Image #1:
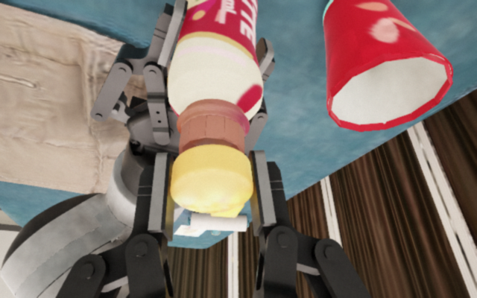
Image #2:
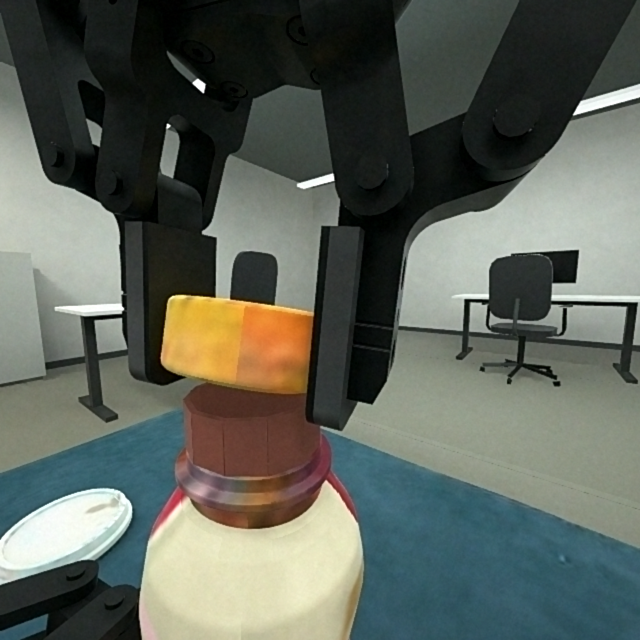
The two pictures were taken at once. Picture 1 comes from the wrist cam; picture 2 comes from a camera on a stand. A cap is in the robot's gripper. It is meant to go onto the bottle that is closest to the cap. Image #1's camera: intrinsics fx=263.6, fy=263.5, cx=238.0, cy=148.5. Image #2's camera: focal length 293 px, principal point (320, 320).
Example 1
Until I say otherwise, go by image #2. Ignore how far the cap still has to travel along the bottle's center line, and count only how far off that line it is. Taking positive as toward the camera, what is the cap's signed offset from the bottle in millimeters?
+2.9 mm
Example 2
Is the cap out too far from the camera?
No
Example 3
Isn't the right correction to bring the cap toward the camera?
No
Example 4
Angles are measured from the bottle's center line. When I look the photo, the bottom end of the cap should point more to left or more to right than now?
right
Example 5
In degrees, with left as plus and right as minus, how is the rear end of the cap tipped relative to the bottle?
-9°
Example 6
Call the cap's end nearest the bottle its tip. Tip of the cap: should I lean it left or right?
Right.
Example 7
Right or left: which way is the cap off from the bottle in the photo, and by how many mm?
Left, 0.7 mm
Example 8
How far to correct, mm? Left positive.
-0.7 mm
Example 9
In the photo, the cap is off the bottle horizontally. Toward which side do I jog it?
The right side
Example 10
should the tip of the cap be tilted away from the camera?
yes
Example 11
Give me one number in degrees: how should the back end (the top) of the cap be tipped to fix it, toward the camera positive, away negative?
+5°
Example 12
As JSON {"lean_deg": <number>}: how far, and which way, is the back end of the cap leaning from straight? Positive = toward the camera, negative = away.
{"lean_deg": -5}
